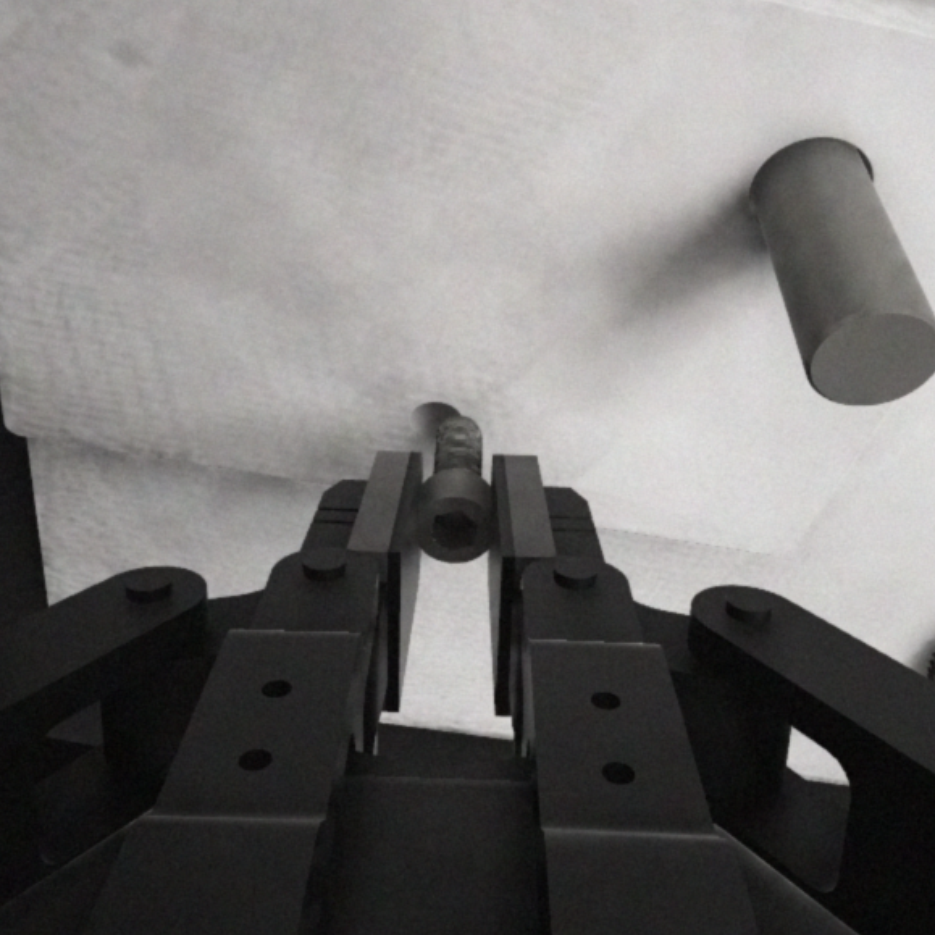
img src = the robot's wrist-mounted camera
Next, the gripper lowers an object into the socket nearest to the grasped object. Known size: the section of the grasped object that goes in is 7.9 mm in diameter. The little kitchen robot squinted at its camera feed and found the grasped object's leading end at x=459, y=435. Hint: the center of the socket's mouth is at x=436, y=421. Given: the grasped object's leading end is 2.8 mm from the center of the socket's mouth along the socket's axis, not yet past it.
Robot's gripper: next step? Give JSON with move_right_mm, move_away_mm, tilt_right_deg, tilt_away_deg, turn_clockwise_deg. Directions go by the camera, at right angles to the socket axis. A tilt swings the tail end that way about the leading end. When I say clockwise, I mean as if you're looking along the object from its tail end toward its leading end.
{"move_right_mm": -4.3, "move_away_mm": -0.2, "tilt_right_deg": 0, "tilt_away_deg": 16, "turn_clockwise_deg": 0}
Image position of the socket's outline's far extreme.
x=435, y=438
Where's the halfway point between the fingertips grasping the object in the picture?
x=454, y=530
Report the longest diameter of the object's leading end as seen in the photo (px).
46
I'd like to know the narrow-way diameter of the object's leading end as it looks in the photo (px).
39
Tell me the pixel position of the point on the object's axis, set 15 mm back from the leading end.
x=457, y=483
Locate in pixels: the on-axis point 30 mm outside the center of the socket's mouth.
x=424, y=562
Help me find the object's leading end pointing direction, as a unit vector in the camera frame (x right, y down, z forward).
[0.03, -0.44, 0.90]
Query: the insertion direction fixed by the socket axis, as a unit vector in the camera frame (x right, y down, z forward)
[0.04, -0.67, 0.74]
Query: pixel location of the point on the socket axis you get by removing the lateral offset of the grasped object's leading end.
x=435, y=433
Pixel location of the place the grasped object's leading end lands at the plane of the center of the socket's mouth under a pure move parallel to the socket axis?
x=460, y=423
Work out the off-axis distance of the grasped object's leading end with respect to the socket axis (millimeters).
4
